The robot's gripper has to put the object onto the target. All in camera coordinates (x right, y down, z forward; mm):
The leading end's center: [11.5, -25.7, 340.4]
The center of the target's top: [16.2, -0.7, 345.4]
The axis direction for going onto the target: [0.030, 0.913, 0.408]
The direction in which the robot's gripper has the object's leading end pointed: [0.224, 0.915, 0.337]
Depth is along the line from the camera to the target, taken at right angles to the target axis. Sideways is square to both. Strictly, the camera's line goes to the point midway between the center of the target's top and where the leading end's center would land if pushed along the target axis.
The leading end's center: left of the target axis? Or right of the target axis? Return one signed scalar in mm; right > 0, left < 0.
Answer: -4

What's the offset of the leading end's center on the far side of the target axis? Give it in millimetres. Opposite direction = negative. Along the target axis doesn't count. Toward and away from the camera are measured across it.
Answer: 5

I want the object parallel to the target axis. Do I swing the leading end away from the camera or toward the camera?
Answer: Away

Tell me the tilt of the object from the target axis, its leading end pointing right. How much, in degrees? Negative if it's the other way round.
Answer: 11.4
